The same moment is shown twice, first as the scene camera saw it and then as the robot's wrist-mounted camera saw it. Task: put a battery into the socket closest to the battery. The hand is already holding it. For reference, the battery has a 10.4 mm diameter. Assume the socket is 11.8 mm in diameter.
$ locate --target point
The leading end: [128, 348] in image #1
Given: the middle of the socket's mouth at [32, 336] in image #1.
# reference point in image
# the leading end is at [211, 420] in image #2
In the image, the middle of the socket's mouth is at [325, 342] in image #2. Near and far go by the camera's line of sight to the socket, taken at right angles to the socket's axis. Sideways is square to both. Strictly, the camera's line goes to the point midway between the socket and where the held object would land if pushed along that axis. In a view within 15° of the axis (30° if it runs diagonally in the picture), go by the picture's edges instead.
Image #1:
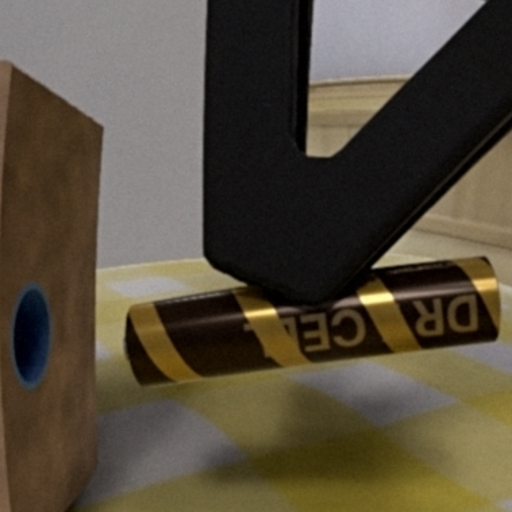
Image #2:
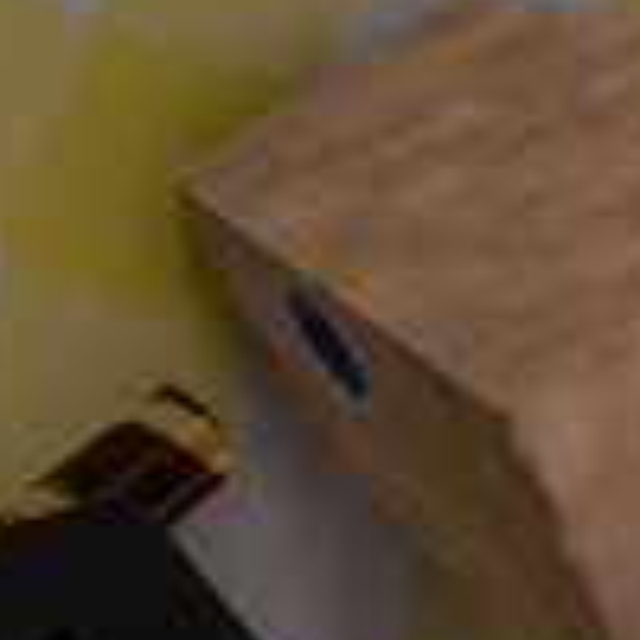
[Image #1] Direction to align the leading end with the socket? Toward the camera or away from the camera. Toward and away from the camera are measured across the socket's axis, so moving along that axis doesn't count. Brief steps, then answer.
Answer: Image #1: leading end at [128, 348], socket at [32, 336]
Image #2: leading end at [211, 420], socket at [325, 342]
Let g be the gap along the axis, d the offset away from image #1's camera, and s the offset downward in image #1
s ≈ 1.2 mm
In image #1 it looks 11.9 mm out along the axis: 0.92 g + 0.39 d = 11.9
In image #2 it looks -0.1 mm across the axis (down is positive): 0.74 d - 0.68 s = -0.1
Solving: g = 12.5 mm, d = 1.0 mm
Answer: toward
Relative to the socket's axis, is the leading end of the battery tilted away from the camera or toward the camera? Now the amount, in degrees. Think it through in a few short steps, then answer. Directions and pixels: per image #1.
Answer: If it were straight, the battery would be seen about 76° from end-on
It's seen about 70° from end-on
Its tail end leans 76 - 70 = 6° toward the camera, so its leading end points away from the camera
Answer: away, 6 degrees
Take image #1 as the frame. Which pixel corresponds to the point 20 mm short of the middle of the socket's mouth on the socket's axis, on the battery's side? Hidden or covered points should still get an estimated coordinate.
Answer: [186, 340]
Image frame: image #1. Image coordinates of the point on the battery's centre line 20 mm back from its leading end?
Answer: [288, 323]
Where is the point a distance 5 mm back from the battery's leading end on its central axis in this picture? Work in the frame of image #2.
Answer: [169, 453]
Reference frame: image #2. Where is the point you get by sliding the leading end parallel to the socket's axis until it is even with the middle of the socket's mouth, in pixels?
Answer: [321, 343]
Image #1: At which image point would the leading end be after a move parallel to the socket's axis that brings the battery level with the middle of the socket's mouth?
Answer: [35, 345]
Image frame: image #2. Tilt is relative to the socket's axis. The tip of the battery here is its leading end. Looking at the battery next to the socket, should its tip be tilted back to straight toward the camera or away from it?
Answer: Its tip should be tilted back toward the camera.
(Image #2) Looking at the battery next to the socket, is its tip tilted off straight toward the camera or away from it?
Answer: Its tip is tilted off away from the camera.
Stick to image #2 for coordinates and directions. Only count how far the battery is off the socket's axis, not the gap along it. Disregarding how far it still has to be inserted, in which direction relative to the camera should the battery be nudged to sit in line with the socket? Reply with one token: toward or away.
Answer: toward
